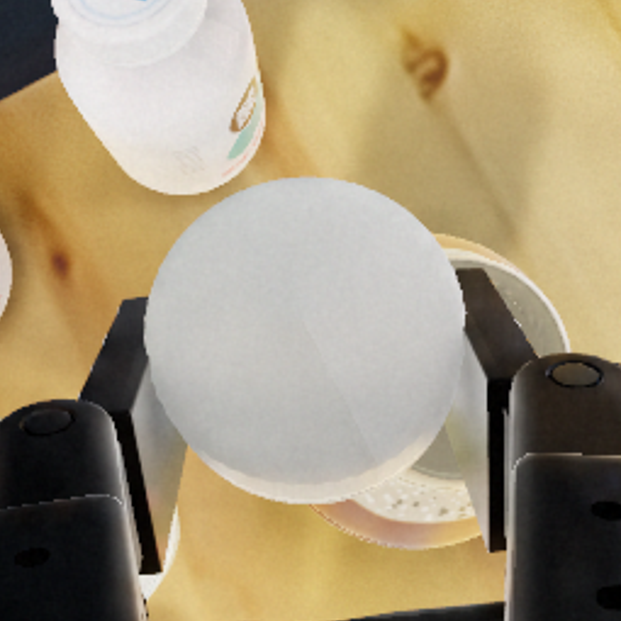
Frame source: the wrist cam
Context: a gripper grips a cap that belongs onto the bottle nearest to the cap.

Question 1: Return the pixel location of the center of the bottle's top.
(460, 369)
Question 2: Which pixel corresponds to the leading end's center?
(310, 357)
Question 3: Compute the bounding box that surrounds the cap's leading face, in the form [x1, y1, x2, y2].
[165, 222, 458, 504]
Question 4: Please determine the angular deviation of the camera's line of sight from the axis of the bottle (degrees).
9
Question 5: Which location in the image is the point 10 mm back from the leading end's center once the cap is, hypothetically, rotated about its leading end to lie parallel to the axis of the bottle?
(309, 351)
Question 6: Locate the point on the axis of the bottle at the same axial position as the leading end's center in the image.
(466, 366)
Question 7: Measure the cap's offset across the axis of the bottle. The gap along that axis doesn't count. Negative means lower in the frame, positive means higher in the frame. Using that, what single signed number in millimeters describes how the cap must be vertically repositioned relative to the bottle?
-1.3 mm
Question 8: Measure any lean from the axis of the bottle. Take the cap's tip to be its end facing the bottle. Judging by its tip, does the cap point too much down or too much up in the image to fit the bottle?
down
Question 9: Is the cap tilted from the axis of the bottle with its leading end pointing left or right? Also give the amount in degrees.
2° right
